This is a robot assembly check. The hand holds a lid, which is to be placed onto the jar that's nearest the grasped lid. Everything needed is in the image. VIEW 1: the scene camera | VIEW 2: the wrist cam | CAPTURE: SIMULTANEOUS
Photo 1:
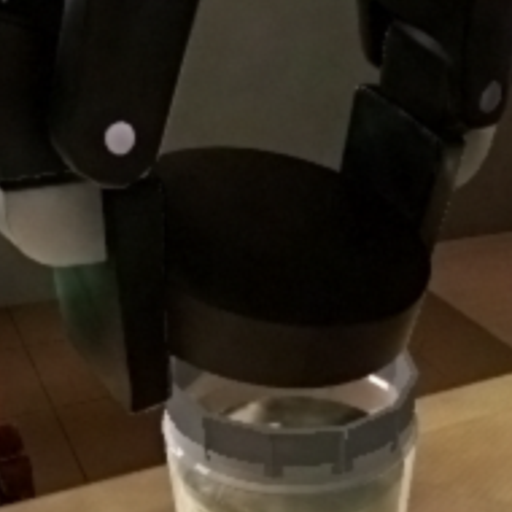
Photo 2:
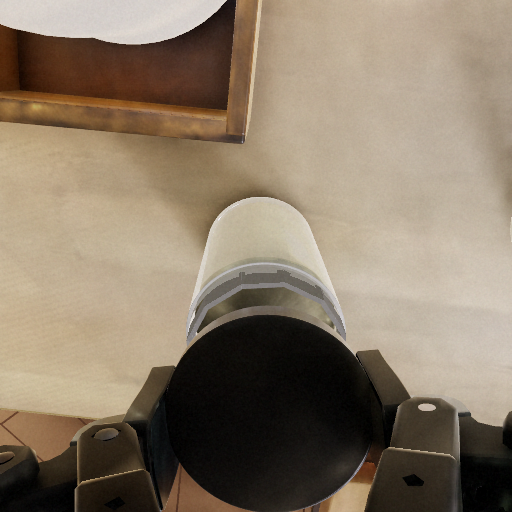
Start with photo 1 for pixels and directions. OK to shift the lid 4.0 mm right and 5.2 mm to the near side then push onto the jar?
Not yet. Tilt the lid's tail end 8° left and 12° to the far side, pivoting on its leading end. Then make that move, and slide it straight on.
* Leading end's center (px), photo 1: (270, 291)
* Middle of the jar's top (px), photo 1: (294, 361)
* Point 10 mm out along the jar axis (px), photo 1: (293, 310)
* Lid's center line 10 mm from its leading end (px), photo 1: (277, 241)
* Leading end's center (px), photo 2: (269, 398)
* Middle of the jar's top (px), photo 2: (266, 355)
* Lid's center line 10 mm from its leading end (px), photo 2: (269, 413)
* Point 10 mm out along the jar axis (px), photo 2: (266, 375)
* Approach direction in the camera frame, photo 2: [0.01, -0.35, 0.94]
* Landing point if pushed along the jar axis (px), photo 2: (268, 375)
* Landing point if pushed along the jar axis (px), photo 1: (272, 346)
